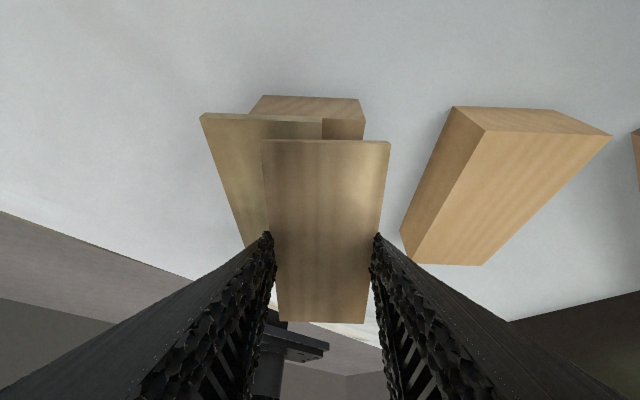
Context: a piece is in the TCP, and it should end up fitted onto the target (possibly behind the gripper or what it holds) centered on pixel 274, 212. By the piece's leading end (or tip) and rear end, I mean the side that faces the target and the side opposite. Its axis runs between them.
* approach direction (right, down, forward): [0.03, -0.67, 0.74]
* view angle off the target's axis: 47°
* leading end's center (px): (323, 244)
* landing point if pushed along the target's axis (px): (323, 218)
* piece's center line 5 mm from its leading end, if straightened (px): (322, 253)
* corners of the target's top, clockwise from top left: (196, 117), (322, 122), (317, 264), (248, 261)
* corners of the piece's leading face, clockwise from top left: (262, 138), (388, 140), (362, 314), (281, 312)
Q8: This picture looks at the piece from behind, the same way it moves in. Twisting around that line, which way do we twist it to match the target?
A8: Clockwise.
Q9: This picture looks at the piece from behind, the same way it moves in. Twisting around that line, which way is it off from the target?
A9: Counterclockwise.
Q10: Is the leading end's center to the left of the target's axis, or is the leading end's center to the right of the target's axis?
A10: right
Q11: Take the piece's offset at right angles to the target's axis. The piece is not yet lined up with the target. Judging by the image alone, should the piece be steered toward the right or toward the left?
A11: Toward the left
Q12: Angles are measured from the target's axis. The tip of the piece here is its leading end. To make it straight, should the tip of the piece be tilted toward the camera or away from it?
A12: The tip should be tilted 16° toward the camera.
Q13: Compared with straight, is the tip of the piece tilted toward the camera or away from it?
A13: The tip is tilted 16° away from the camera.
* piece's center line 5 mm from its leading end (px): (322, 251)
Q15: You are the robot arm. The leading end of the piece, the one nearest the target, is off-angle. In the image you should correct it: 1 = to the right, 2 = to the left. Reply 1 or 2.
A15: 2
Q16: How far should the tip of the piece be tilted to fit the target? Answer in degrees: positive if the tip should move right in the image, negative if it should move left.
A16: -3°
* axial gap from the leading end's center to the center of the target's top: 18 mm
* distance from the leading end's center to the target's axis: 26 mm
